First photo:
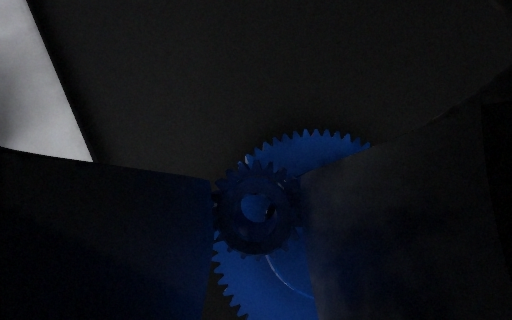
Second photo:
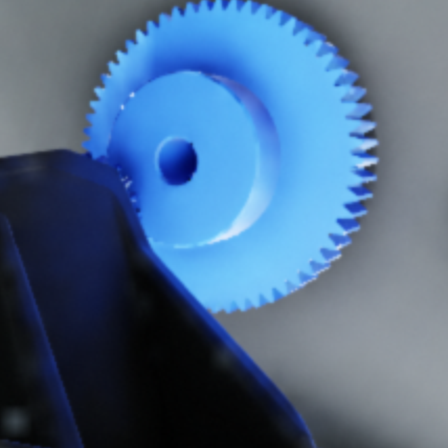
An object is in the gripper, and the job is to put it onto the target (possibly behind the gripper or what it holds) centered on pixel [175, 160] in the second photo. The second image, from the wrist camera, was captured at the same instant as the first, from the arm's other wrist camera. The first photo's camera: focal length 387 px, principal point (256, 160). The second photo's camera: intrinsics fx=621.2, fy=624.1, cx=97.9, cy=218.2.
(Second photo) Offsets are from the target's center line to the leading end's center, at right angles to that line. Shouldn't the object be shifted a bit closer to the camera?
Yes
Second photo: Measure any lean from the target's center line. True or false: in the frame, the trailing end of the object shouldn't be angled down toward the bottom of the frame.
True
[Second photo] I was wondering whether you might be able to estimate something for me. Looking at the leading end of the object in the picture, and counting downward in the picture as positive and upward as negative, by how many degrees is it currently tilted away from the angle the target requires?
-13°
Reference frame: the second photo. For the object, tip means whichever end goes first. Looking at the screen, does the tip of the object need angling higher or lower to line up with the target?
Lower
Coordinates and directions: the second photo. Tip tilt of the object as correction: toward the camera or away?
As correction, the tip should be tilted 7° toward the camera.
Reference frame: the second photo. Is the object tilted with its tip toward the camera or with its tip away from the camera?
It's tilted 7° with its tip away from the camera.
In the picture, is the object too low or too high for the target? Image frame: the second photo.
It's too low in the picture.
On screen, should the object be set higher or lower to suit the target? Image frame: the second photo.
higher
